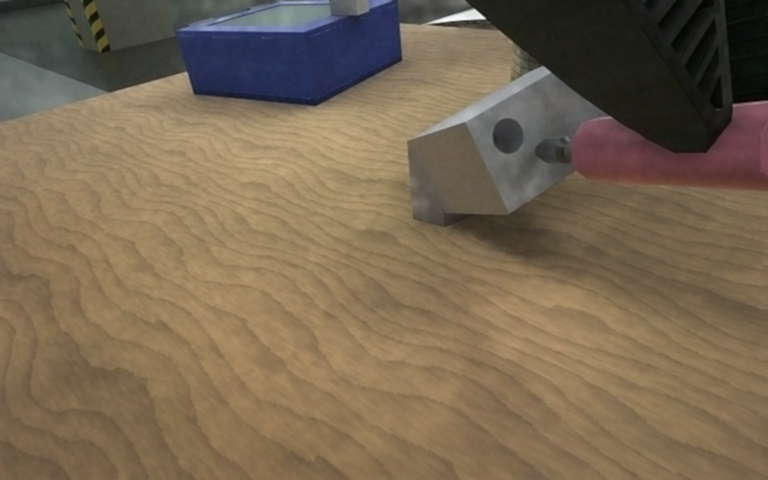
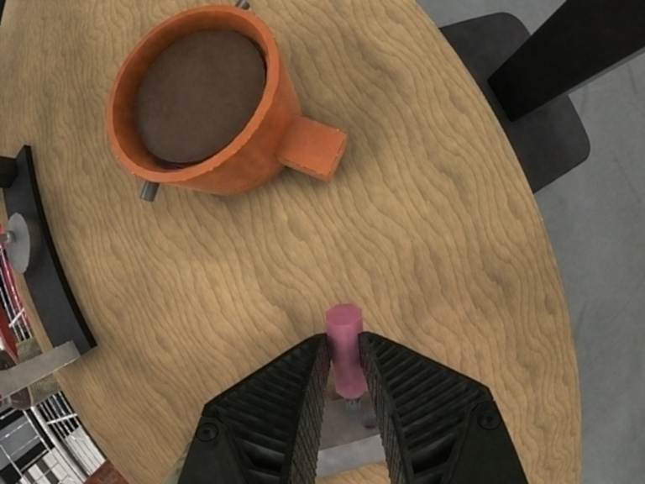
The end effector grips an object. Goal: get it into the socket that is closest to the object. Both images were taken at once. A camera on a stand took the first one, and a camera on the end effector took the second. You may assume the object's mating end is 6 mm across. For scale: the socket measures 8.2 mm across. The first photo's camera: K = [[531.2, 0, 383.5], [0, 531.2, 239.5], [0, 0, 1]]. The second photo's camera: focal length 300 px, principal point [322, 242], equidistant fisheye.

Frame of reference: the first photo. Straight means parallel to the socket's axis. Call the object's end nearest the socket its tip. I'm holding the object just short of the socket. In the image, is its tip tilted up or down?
Up
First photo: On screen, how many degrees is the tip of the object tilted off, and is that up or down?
5°, up
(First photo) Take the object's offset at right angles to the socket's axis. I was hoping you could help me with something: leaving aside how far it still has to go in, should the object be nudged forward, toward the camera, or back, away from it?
forward
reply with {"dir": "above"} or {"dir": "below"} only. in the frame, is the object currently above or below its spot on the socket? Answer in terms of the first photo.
{"dir": "below"}
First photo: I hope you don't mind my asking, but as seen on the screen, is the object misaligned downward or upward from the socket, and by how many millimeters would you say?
Downward, 4.8 mm
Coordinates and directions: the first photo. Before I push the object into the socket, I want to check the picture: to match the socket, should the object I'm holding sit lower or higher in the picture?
higher
